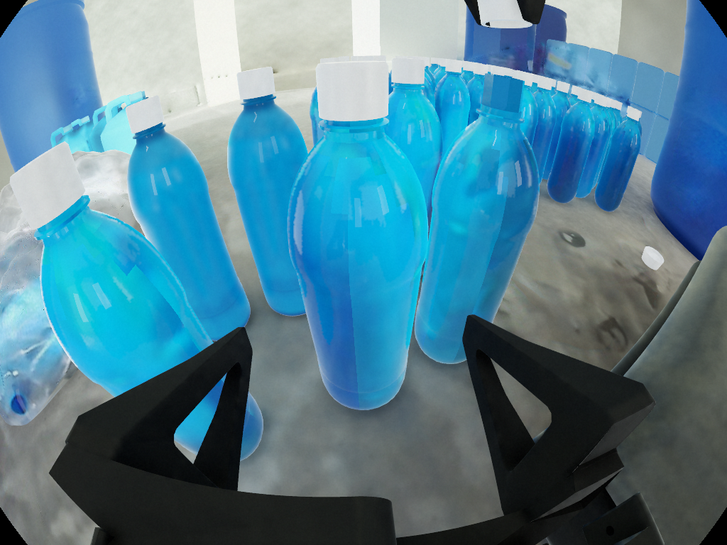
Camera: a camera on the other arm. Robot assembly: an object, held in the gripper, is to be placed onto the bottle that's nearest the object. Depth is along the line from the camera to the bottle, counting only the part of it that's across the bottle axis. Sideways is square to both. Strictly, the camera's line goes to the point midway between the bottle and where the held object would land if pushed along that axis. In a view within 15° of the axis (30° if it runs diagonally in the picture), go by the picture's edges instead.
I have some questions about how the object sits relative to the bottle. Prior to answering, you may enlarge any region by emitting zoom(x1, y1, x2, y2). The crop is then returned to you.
zoom(450, 0, 560, 110)
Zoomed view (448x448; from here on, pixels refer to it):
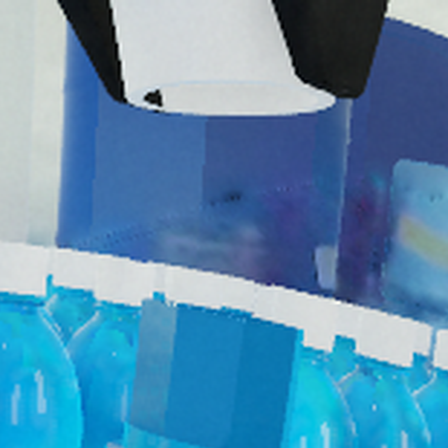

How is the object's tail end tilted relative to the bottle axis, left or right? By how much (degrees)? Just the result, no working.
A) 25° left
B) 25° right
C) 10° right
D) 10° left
D

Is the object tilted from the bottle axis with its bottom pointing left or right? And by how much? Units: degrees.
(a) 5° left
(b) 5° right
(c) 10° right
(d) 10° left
c

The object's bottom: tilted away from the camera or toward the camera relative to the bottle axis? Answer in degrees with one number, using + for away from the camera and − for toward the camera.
-3

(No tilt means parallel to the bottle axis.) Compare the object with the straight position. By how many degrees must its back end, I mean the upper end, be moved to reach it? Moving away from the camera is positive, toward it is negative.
-3°

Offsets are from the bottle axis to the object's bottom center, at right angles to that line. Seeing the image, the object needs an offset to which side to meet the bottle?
The right
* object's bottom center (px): [230, 98]
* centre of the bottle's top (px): [224, 312]
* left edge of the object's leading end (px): [125, 99]
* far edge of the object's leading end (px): [230, 115]
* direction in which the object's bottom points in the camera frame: [0.16, 0.81, 0.57]
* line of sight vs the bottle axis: 88°
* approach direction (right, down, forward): [0.02, 0.74, 0.67]
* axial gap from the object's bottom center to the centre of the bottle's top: 34.1 mm
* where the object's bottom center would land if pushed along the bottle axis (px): [212, 310]
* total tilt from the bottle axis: 10°
